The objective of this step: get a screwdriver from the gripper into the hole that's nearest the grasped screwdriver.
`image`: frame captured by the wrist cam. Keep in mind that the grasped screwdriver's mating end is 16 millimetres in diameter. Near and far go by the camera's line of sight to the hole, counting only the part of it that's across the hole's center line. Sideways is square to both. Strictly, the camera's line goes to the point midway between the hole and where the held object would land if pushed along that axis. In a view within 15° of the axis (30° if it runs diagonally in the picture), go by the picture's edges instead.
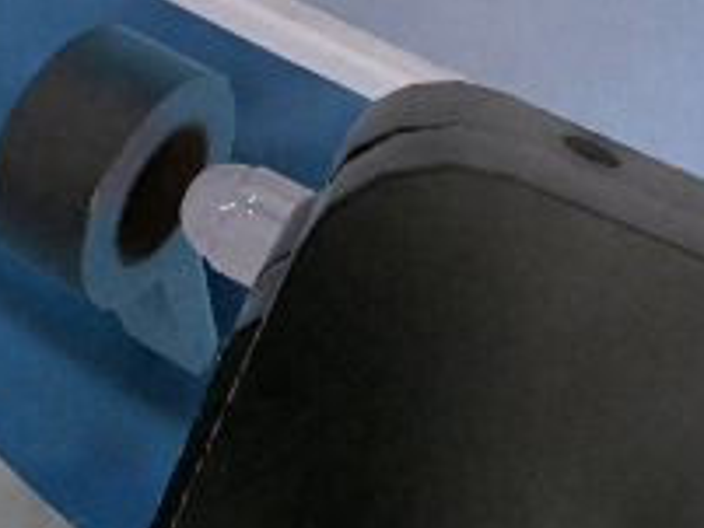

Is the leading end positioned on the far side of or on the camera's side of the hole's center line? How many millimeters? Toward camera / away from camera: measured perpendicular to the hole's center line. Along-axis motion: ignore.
far side, 3 mm
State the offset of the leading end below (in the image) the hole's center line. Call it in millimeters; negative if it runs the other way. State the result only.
-2
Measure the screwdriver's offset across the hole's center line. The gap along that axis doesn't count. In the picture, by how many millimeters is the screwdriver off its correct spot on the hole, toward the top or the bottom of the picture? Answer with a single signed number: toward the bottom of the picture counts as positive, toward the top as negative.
-2 mm
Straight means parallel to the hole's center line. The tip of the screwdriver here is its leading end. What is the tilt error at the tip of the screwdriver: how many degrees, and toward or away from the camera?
10° toward the camera
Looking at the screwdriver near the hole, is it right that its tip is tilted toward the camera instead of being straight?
Yes
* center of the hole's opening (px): x=163, y=194
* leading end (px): x=188, y=191
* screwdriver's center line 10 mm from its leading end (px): x=250, y=223
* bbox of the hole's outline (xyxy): [119, 128, 204, 259]
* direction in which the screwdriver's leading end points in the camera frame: [-0.90, -0.42, 0.11]
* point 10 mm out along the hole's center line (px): x=222, y=226
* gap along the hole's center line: 2 mm
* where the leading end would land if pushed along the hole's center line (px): x=178, y=186
